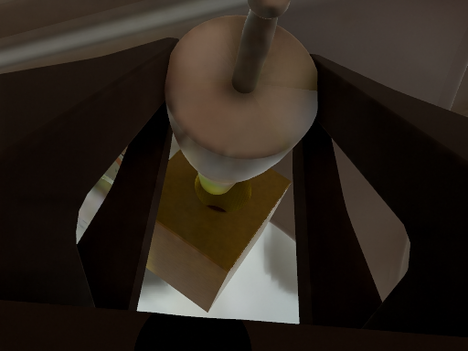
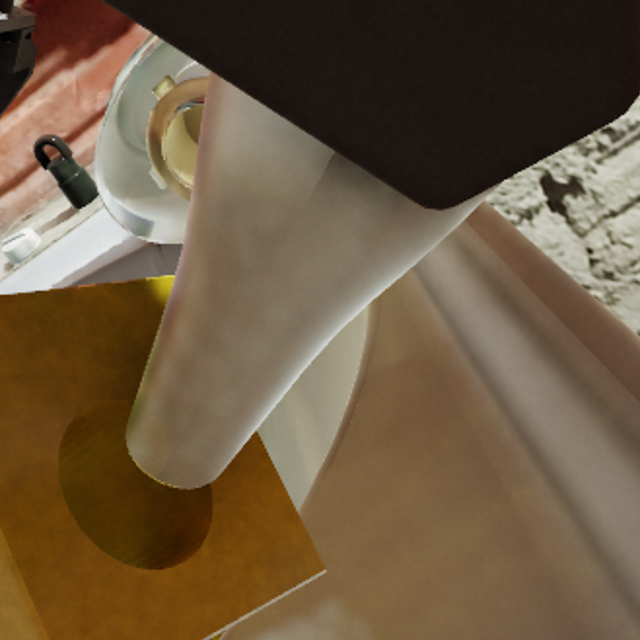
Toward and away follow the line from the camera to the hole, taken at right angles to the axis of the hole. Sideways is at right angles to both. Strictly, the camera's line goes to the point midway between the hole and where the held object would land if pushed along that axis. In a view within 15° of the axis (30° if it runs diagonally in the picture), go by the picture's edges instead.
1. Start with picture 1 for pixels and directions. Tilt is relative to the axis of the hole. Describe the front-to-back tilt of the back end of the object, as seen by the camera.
Leaning toward the camera
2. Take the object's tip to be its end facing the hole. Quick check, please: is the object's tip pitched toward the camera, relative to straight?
No
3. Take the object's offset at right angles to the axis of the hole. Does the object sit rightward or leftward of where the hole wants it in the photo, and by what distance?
Leftward, 3 mm
